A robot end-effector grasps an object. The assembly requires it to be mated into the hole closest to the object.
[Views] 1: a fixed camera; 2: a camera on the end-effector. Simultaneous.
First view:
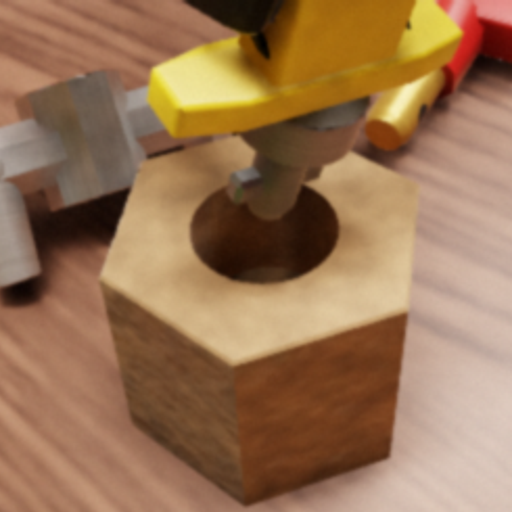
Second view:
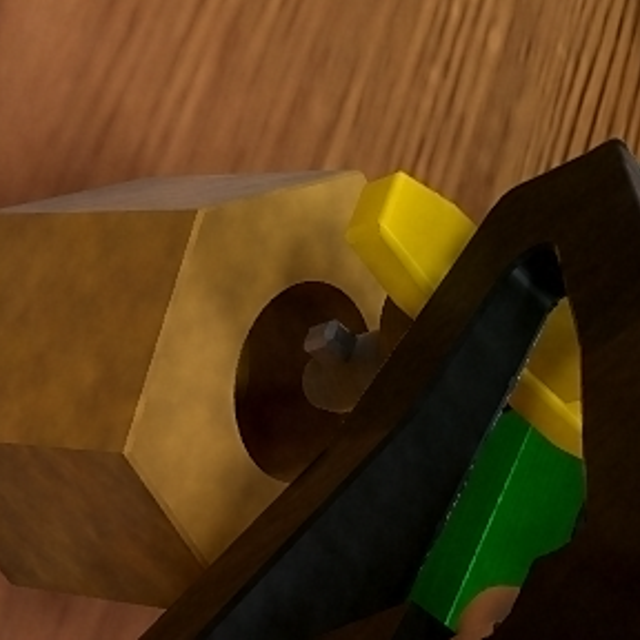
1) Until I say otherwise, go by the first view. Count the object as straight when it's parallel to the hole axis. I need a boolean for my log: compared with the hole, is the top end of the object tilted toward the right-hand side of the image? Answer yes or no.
yes
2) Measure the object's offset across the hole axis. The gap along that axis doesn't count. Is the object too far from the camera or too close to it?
Too far from the camera, by 1.5 mm.
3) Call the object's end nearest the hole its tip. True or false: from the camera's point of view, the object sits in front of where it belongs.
False
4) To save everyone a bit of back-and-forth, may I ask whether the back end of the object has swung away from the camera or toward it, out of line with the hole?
Toward
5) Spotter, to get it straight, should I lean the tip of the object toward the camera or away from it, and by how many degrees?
Toward the camera, 5°
